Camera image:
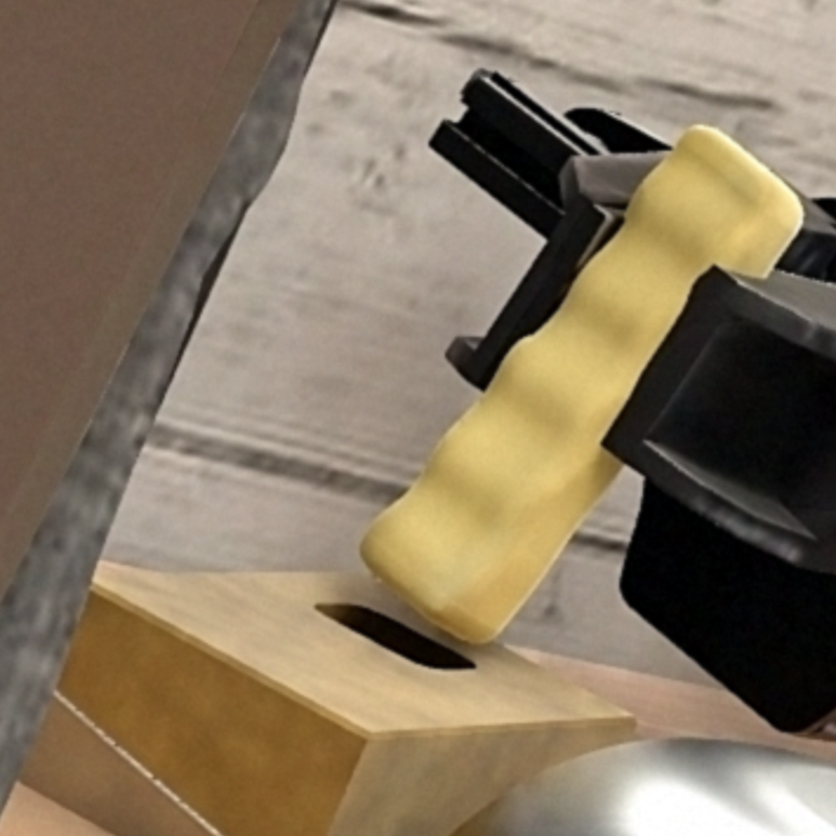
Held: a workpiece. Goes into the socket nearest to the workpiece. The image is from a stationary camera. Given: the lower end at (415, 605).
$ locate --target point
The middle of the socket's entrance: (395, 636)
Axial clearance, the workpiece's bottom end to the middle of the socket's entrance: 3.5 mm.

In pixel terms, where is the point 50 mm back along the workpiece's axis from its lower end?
(726, 197)
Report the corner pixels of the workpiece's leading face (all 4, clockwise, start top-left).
(343, 552), (397, 582), (486, 658), (433, 629)
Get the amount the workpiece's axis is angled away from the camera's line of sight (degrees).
85°
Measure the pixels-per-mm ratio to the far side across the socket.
2.1
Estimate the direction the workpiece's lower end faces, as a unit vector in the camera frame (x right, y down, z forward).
[-0.61, 0.80, 0.02]
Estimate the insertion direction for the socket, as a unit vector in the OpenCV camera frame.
[-0.39, 0.91, 0.13]
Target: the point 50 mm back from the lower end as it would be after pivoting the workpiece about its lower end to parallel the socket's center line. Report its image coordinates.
(614, 135)
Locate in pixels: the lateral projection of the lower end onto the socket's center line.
(409, 604)
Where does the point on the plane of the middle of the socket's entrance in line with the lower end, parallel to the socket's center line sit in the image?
(401, 637)
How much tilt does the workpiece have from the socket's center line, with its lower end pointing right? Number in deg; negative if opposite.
-14
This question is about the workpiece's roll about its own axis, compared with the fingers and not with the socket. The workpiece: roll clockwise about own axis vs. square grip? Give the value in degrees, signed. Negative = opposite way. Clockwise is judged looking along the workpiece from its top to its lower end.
6
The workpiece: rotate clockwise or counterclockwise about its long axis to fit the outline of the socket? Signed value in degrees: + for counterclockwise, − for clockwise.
10
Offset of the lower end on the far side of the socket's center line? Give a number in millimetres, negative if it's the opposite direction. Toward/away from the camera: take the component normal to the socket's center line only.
0.7
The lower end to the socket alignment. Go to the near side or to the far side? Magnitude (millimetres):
Near side, 0.7 mm
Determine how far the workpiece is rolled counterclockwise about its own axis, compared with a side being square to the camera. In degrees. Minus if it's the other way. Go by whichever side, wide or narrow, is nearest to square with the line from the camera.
-32
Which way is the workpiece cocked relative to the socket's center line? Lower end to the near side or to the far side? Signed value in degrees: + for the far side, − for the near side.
-6
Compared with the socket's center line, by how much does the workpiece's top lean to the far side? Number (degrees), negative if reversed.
6
